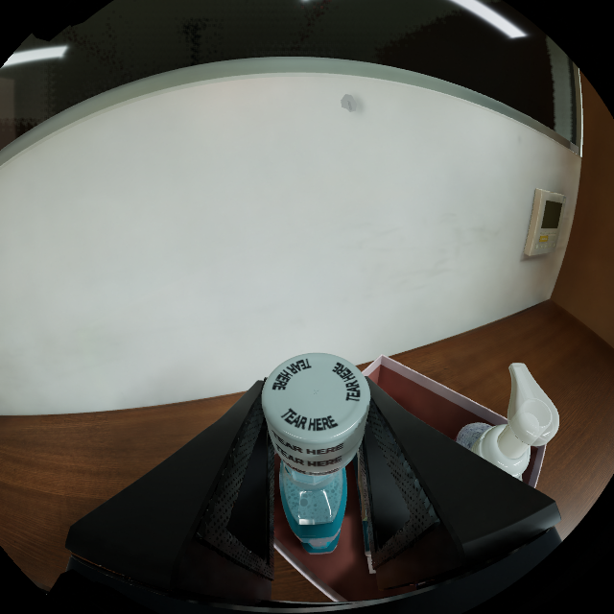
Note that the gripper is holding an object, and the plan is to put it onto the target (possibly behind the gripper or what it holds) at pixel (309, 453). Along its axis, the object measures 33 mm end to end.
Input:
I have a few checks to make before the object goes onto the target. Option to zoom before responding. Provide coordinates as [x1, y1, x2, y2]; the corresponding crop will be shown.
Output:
[210, 320, 400, 510]
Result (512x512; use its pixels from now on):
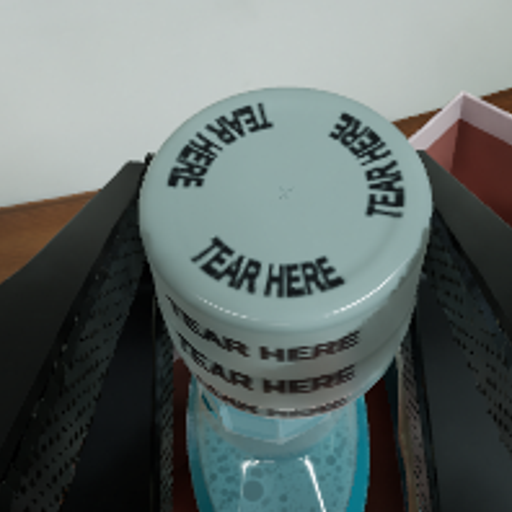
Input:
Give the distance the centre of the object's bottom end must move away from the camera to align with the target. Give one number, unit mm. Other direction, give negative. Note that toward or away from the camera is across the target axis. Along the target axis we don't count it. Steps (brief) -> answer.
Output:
Bottom at (288, 315), target at (268, 357)
Gap along the axis ≈ 28.5 mm
Pushed straight on, it lands at (294, 393)
Its miss has a component of 38.2 px toward the camera
Scale that way ≈ 4.99 px/mm
Offset = 38.2 / 4.99 = 7.7 mm
Answer: 7.7
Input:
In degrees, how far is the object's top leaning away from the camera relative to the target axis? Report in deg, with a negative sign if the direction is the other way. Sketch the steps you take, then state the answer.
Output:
If it were straight, the object would be seen about 29° from end-on
It's seen about 24° from end-on
Its top leans 29 - 24 = 5° toward the camera, so its bottom points away from the camera
Answer: -5
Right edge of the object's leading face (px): (400, 301)
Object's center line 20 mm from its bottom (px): (286, 248)
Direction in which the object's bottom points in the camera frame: [0.04, 0.78, 0.62]
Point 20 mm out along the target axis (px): (261, 302)
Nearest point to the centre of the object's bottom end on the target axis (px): (258, 273)
